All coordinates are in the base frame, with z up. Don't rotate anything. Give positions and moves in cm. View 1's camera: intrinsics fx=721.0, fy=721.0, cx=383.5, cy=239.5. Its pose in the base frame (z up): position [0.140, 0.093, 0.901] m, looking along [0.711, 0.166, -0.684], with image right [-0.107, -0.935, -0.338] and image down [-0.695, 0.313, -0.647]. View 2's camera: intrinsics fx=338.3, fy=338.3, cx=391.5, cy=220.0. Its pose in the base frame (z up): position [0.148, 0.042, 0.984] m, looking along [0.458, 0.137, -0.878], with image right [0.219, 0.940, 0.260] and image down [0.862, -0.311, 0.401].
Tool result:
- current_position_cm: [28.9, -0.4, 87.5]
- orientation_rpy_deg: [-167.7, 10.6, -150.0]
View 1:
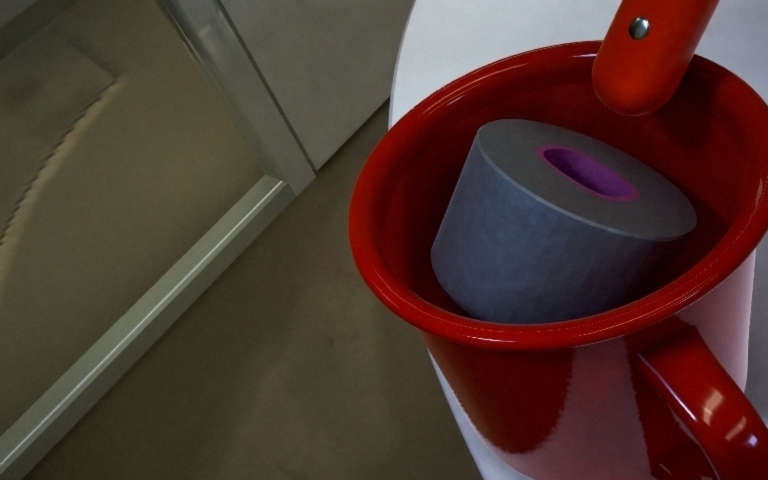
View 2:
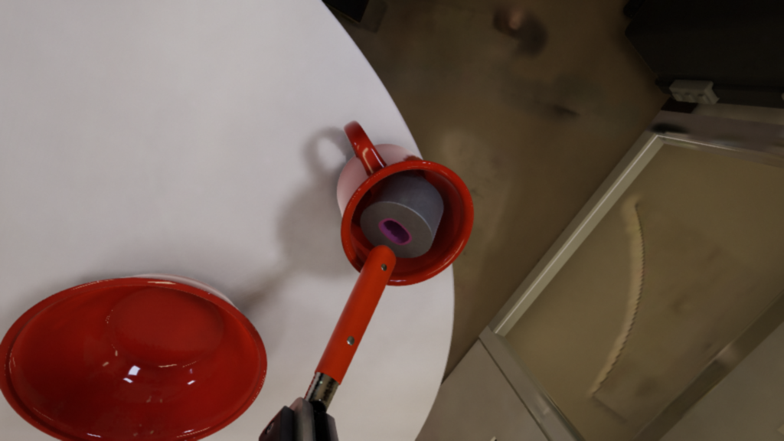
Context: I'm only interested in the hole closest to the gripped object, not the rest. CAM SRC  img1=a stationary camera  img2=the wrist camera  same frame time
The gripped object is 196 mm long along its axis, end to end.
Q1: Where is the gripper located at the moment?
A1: [28.9, -0.4, 87.5]
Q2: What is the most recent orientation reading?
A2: [-167.7, 10.6, -150.0]
